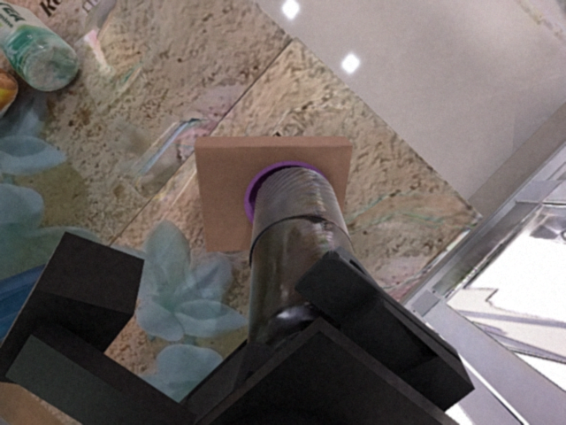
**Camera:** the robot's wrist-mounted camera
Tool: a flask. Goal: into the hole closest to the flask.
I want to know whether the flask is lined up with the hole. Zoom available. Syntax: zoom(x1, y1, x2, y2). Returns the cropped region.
zoom(150, 120, 440, 410)
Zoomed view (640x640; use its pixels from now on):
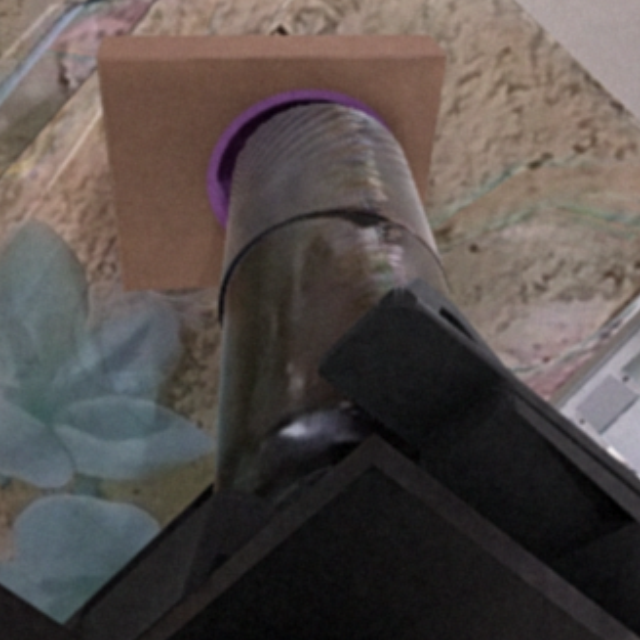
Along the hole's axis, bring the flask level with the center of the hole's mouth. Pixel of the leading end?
[318, 178]
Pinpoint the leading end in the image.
[320, 187]
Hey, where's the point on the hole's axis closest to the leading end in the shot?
[307, 189]
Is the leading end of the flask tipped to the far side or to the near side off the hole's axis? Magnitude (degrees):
Far side, 6 degrees
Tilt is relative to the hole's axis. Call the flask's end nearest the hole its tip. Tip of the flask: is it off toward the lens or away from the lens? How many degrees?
Away from the lens, 6°
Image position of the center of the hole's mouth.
[305, 181]
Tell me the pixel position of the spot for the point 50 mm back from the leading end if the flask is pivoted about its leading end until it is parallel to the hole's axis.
[340, 252]
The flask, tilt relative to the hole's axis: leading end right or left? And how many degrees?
Right, 5 degrees
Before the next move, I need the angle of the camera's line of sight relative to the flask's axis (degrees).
26 degrees
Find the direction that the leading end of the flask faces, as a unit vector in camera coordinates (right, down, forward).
[-0.02, -0.46, 0.89]
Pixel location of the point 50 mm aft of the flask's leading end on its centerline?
[327, 244]
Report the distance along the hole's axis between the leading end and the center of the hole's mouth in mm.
7.9 mm
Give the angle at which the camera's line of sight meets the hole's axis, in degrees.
31 degrees
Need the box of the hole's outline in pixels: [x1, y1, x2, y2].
[216, 98, 391, 253]
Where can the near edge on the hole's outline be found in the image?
[282, 102]
